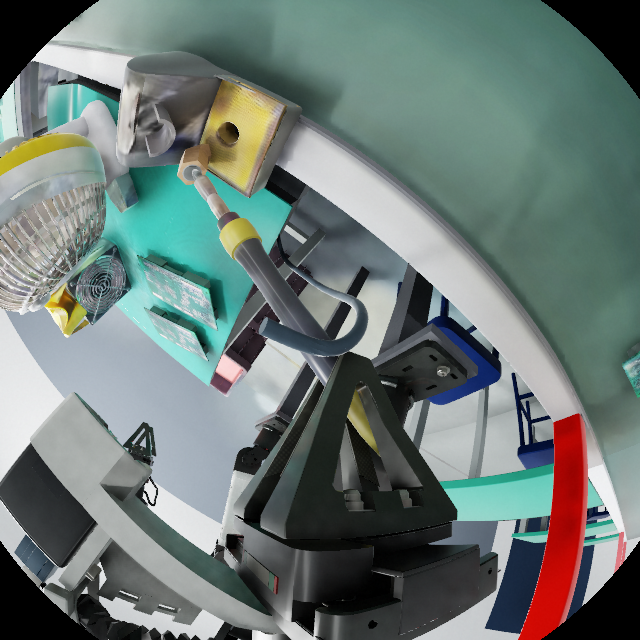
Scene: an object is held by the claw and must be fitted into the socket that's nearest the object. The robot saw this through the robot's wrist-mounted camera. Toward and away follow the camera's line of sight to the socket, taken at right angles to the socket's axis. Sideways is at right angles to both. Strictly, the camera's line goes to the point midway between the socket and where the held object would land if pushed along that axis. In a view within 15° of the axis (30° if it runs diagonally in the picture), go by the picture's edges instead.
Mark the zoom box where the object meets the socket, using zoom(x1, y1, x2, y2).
zoom(150, 130, 250, 230)
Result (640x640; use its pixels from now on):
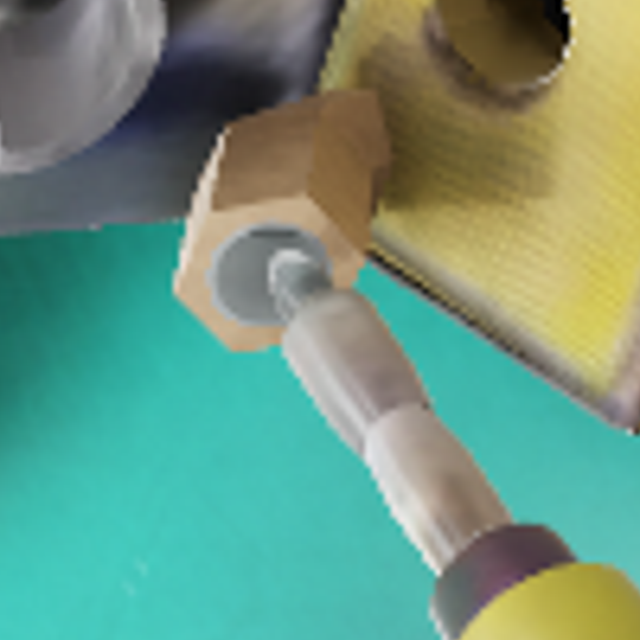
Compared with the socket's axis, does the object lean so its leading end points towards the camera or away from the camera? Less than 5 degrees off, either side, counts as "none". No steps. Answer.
none
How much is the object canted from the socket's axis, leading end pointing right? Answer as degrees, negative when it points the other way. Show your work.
Leading end at (280, 256)
50 mm back along its center line: (454, 516)
If it were straight, that would be at (254, 521)
The difference has a component of 202.2 px right
At about 10.67 px/mm, that's 202.2 / 10.67 = 19.0 mm
Its tail end leans asin(19.0 / 50) = 22° that way, so its leading end points left
Answer: -22
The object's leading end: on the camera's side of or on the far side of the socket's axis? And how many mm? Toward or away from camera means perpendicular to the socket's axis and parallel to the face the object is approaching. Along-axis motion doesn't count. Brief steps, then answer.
Leading end at (280, 256), socket at (269, 275)
Gap along the axis ≈ 1.1 mm
Pushed straight in, it lands at (281, 252)
Its miss has a component of 24.3 px towards the camera
Scale that way ≈ 7.64 px/mm
Offset = 24.3 / 7.64 = 3.2 mm
Answer: camera's side, 3.2 mm
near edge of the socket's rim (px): (275, 227)
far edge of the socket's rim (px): (263, 323)
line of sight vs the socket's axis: 29 degrees
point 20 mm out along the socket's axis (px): (258, 368)
